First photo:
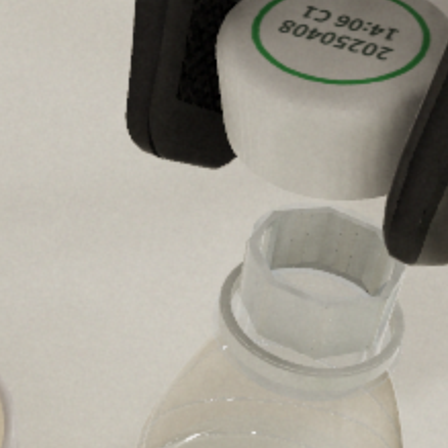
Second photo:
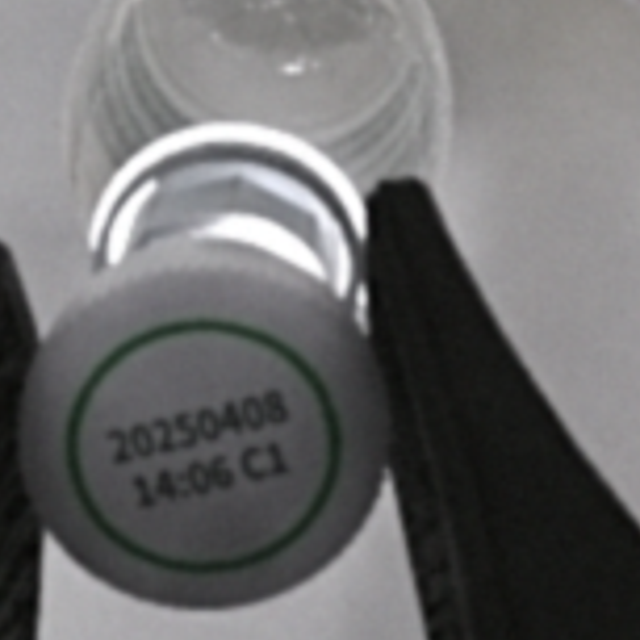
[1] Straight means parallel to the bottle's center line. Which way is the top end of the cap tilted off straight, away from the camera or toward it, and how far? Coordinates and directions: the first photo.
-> Toward the camera, 9 degrees
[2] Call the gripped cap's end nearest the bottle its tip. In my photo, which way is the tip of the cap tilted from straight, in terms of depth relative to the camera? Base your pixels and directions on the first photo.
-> Away from the camera
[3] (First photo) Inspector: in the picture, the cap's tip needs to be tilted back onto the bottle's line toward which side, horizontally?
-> Left
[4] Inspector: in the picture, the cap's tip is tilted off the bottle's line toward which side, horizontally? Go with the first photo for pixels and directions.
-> Right
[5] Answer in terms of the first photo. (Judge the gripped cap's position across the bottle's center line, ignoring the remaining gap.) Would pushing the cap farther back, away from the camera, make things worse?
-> No
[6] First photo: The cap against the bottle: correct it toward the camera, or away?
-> away
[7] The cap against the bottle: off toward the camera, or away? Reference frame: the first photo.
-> toward the camera
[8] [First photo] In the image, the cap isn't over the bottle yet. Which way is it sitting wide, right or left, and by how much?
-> Left, 2.5 mm
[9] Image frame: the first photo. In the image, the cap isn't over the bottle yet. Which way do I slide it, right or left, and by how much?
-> Right, 2.5 mm
